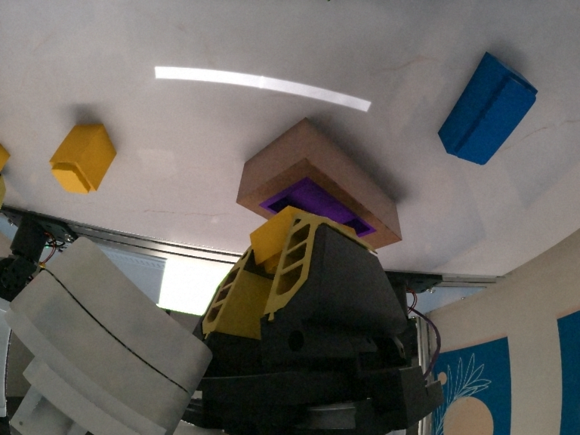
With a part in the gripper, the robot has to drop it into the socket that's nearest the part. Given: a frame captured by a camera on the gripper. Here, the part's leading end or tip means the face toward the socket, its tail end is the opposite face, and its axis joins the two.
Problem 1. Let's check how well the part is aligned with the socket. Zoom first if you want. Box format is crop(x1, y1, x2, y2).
crop(140, 40, 420, 320)
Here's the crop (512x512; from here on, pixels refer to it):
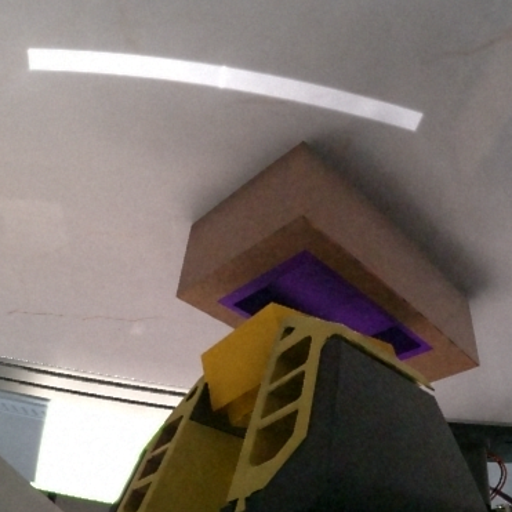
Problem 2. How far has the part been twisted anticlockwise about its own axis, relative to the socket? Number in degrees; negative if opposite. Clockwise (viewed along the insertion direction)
0
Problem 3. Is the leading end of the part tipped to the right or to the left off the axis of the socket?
Left
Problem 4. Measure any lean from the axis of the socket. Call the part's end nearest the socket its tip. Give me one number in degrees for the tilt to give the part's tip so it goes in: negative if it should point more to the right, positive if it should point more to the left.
-16°
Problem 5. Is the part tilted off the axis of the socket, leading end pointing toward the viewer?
Yes
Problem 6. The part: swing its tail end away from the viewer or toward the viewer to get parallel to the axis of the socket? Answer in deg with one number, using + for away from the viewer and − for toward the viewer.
-4
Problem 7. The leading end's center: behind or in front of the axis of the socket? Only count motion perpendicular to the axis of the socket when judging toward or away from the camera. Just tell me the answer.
In front
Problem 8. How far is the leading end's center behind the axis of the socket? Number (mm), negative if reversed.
-10.5
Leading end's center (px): [305, 349]
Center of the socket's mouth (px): [334, 327]
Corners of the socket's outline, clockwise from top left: [232, 304], [310, 261], [422, 346], [350, 372]
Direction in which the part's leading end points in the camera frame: [-0.22, -0.85, 0.48]
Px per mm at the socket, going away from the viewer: 1.4
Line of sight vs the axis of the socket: 58 degrees
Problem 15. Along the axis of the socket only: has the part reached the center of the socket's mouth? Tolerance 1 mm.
No
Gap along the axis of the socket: 15.3 mm
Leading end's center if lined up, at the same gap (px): [334, 364]
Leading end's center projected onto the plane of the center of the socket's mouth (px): [306, 311]
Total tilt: 16 degrees
